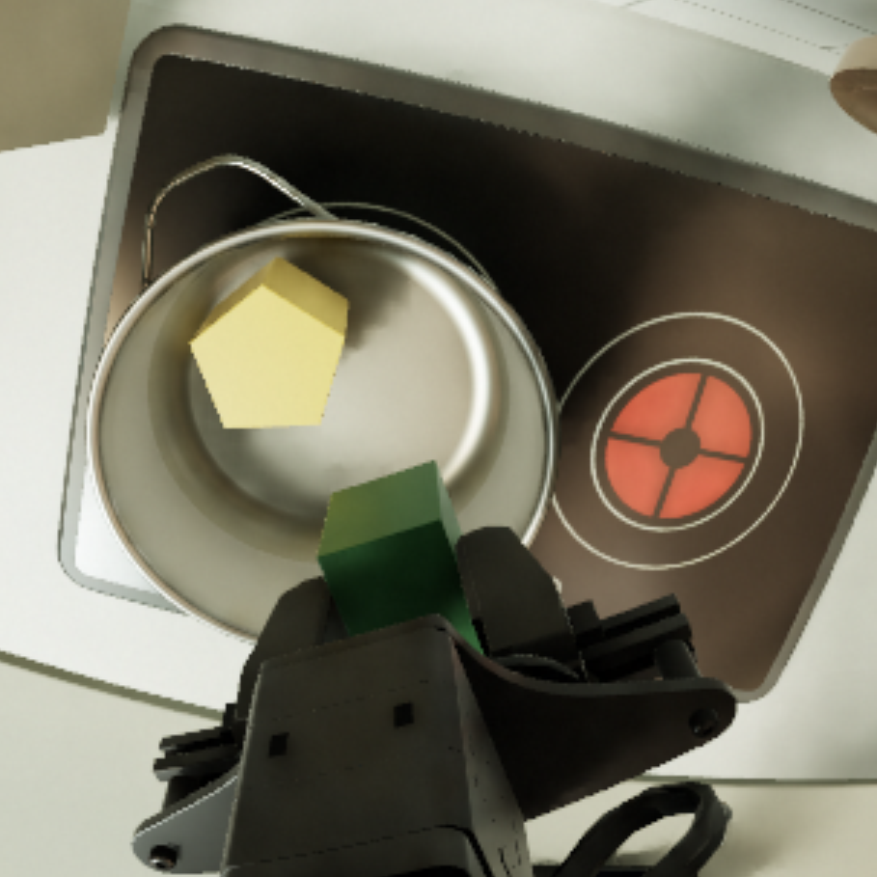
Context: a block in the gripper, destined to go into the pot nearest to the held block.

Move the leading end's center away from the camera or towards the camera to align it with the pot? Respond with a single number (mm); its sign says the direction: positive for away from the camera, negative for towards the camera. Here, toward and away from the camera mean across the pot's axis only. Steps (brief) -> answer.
Leading end at (409, 546), pot at (320, 460)
Gap along the axis ≈ 13.3 mm
Pushed straight in, it lands at (407, 521)
Its miss has a component of 59.5 px away from the camera
Scale that way ≈ 3.55 px/mm
Offset = 59.5 / 3.55 = 16.8 mm
So: -16.8
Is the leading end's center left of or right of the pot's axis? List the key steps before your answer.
Leading end at (409, 546), pot at (320, 460)
Gap along the axis ≈ 13.3 mm
Pushed straight in, it lands at (407, 521)
Its miss has a component of 88.8 px right
Scale that way ≈ 3.98 px/mm
Offset = 88.8 / 3.98 = 22.3 mm
So: right
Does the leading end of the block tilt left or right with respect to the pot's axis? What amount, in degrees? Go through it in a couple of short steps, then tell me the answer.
Leading end at (409, 546)
30 mm back along its center line: (409, 605)
If it were straight, that would be at (414, 614)
The difference has a component of 5.7 px left
At about 4.76 px/mm, that's 5.7 / 4.76 = 1.2 mm
Its rear end leans asin(1.2 / 30) = 2° that way, so its leading end points right
So: 2° right
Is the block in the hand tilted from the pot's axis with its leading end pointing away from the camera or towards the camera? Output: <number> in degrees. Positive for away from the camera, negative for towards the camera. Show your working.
Leading end at (409, 546)
30 mm back along its center line: (409, 605)
If it were straight, that would be at (414, 614)
The difference has a component of 9.4 px towards the camera
At about 3.89 px/mm, that's 9.4 / 3.89 = 2.4 mm
Its rear end leans asin(2.4 / 30) = 5° that way, so its leading end points away from the camera
So: 5
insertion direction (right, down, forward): [0.05, -0.21, 0.98]
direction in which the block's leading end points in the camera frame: [0.09, -0.13, 0.99]
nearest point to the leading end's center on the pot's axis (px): (316, 483)
